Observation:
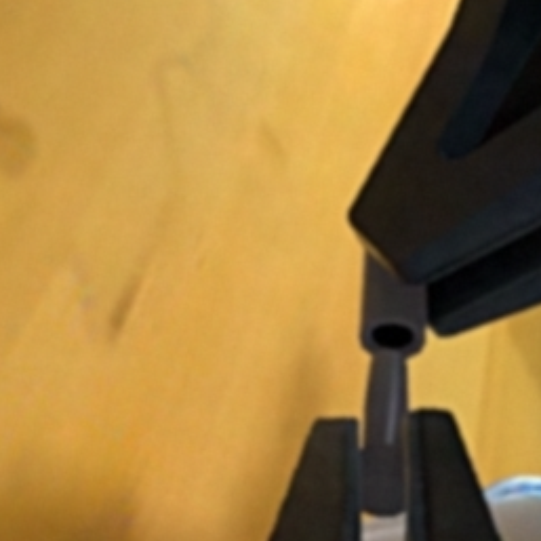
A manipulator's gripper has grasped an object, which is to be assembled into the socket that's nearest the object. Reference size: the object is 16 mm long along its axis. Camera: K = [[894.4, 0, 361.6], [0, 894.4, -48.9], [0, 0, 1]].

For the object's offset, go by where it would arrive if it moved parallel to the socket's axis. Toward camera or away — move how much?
4.1 mm away from the camera.
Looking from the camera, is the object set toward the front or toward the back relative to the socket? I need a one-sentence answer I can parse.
It is set toward the front.
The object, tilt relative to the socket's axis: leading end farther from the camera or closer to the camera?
Farther
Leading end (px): [388, 364]
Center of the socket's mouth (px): [392, 339]
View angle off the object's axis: 49°
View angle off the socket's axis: 53°
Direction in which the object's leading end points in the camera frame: [0.07, -0.41, 0.91]
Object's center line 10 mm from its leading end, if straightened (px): [384, 447]
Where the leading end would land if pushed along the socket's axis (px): [390, 317]
